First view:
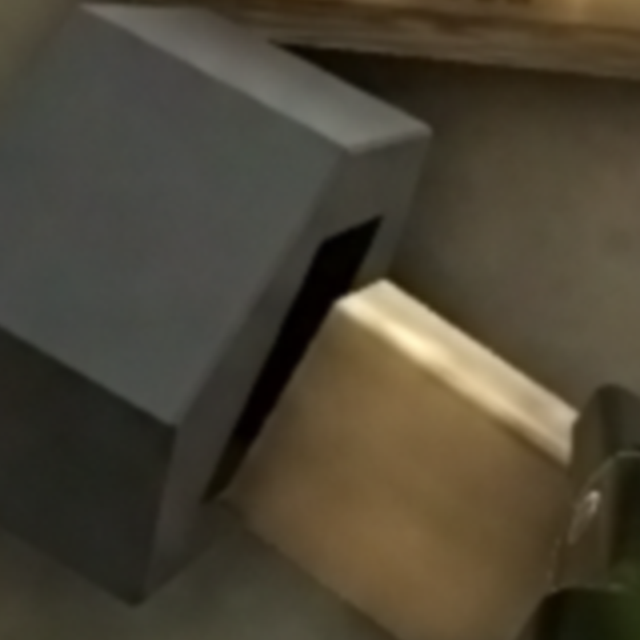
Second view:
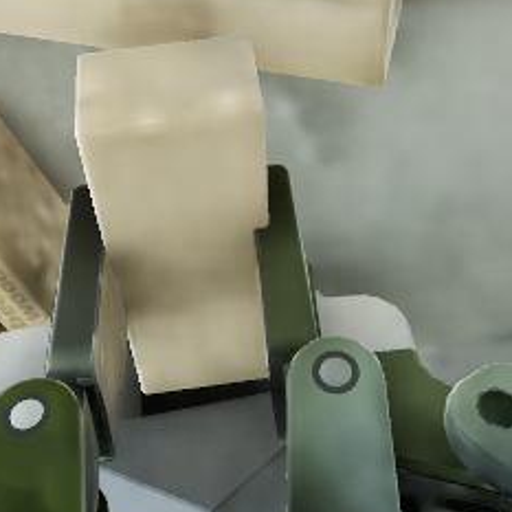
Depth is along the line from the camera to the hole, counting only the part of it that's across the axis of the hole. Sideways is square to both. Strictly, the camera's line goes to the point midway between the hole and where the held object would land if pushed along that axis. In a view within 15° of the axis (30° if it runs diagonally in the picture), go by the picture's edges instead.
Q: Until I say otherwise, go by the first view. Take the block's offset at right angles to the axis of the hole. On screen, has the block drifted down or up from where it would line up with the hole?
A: Down
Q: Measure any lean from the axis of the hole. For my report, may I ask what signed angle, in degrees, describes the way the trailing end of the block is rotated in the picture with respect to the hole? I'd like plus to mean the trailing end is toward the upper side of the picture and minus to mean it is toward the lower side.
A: -4°
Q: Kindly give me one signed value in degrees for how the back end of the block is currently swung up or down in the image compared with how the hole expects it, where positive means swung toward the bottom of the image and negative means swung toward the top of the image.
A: +4°
